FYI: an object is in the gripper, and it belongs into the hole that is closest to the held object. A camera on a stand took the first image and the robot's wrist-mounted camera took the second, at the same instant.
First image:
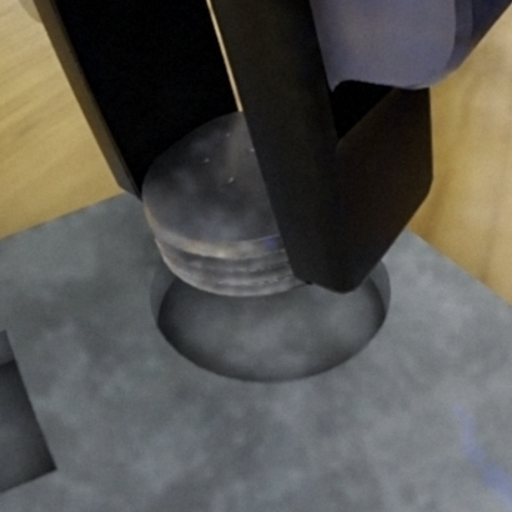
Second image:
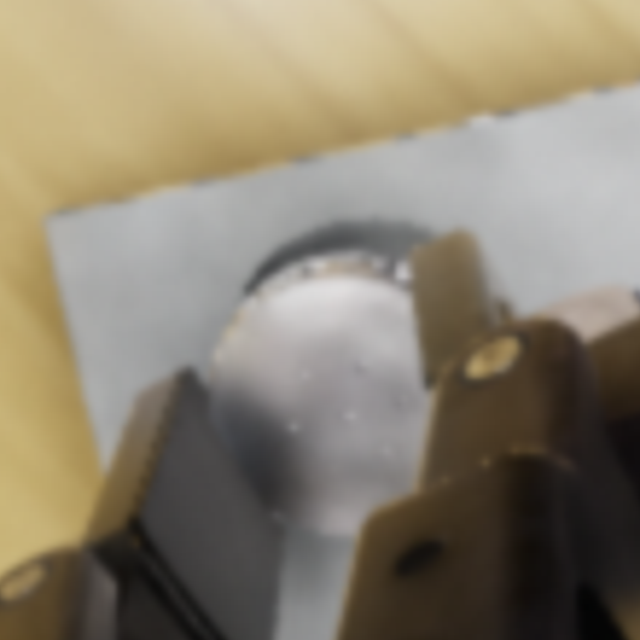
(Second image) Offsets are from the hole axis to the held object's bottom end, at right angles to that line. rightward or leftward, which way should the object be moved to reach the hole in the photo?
rightward

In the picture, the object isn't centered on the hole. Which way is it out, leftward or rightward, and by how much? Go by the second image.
Leftward, 1.9 mm

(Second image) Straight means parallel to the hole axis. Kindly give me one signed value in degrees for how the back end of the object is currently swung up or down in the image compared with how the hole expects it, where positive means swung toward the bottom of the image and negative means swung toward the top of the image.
+8°

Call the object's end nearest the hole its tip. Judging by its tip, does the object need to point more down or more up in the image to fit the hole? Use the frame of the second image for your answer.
down
